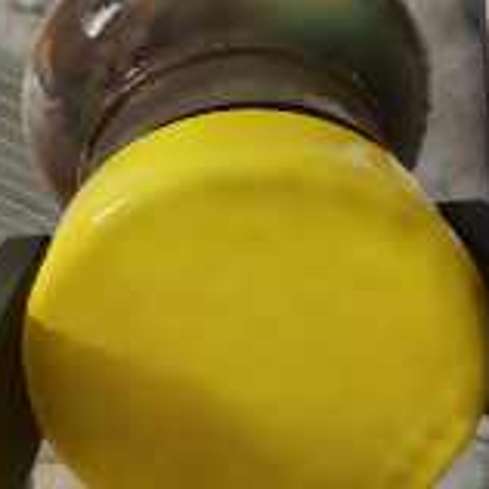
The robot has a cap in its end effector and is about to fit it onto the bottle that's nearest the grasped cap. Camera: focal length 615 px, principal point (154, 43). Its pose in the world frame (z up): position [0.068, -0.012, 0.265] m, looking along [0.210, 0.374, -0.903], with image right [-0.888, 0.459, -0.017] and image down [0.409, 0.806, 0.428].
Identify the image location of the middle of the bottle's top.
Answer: (243, 245)
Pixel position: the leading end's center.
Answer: (244, 296)
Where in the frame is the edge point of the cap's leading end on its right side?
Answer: (454, 274)
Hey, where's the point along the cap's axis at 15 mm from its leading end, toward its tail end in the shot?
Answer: (256, 381)
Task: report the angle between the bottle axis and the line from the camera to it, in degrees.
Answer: 44 degrees
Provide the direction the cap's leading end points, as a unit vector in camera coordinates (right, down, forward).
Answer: [0.05, -0.26, 0.96]
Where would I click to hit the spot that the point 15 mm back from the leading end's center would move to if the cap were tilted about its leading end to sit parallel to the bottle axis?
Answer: (259, 398)
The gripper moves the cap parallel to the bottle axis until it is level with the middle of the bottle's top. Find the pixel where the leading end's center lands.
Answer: (239, 262)
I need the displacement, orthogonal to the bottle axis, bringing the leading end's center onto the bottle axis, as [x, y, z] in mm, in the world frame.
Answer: [-1.8, -2.7, 0.0]
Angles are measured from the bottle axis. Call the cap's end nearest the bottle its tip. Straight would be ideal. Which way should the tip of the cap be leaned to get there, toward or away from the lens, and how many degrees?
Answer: Toward the lens, 10°
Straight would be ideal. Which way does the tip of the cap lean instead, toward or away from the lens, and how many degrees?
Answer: Away from the lens, 10°
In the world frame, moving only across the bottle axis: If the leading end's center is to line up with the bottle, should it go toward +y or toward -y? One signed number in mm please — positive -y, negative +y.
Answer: 2.7
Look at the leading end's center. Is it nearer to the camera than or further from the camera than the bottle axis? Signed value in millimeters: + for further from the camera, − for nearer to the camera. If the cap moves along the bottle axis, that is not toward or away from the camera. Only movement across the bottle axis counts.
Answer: 3.1
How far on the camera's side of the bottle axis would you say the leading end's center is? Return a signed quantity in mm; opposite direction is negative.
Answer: -3.1
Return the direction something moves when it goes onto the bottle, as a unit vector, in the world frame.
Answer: [0.00, 0.00, -1.00]
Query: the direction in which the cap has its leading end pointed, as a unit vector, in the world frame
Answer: [0.05, 0.17, -0.98]
